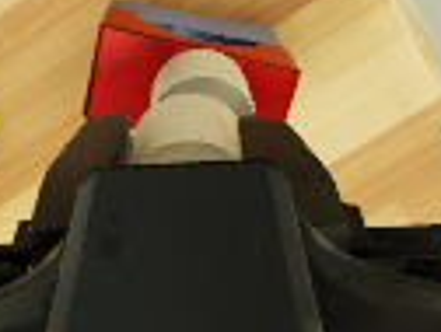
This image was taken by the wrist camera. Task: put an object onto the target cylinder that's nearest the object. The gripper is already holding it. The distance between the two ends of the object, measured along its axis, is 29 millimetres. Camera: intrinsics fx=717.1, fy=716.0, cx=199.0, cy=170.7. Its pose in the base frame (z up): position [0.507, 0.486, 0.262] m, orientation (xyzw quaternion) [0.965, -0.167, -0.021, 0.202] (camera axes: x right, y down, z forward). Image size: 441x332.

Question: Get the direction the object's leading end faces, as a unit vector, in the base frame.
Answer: [0.02, 0.03, -1.00]

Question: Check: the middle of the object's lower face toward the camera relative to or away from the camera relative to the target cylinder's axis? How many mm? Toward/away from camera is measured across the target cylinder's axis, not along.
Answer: away, 1.7 mm

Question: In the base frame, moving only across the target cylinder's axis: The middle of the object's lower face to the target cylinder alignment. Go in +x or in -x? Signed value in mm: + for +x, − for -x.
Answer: 4.1

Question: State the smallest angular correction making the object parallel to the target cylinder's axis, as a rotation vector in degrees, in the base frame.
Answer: [-2, 1, 0]

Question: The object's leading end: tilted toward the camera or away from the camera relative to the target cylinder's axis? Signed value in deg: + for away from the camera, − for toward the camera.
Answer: -2.1

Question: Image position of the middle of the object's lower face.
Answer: (189, 146)

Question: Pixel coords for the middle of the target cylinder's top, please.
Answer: (203, 129)

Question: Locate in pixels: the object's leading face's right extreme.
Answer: (246, 142)

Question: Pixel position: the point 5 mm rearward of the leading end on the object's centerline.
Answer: (189, 154)

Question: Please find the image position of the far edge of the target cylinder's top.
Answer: (206, 179)

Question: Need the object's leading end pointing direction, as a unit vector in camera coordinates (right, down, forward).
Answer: [-0.02, -0.43, 0.90]

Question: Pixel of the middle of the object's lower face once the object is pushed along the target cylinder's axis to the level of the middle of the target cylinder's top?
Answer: (189, 136)

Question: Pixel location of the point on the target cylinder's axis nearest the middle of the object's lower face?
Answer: (204, 138)
